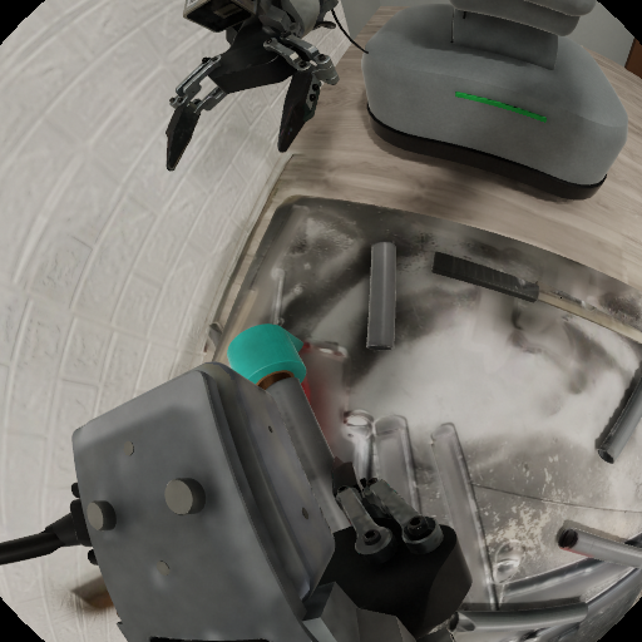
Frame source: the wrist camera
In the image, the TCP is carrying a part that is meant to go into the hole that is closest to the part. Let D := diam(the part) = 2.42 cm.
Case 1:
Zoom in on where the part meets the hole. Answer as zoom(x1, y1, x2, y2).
zoom(200, 320, 380, 500)
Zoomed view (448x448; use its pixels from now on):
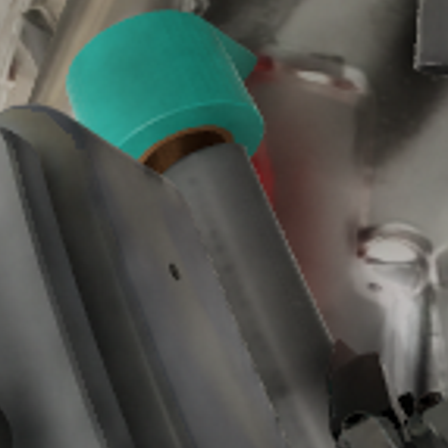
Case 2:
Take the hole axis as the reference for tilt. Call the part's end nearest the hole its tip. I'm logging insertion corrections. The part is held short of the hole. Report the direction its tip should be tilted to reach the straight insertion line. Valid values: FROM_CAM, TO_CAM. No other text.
FROM_CAM
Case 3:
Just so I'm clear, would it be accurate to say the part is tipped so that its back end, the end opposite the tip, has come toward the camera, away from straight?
No
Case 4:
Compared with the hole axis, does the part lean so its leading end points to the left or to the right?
right
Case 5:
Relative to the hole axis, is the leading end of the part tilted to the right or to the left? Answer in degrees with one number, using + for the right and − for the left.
3
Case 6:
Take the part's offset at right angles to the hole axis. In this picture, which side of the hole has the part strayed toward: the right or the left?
It has strayed toward the right.
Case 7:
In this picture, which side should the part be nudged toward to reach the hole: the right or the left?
It should be nudged toward the left.
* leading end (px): (204, 164)
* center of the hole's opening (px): (184, 159)
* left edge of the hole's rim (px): (142, 178)
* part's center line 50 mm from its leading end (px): (276, 333)
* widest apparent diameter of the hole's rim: 91 px
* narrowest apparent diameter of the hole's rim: 44 px
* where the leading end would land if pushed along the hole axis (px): (198, 152)
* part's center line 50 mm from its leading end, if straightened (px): (284, 325)
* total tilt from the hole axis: 9°
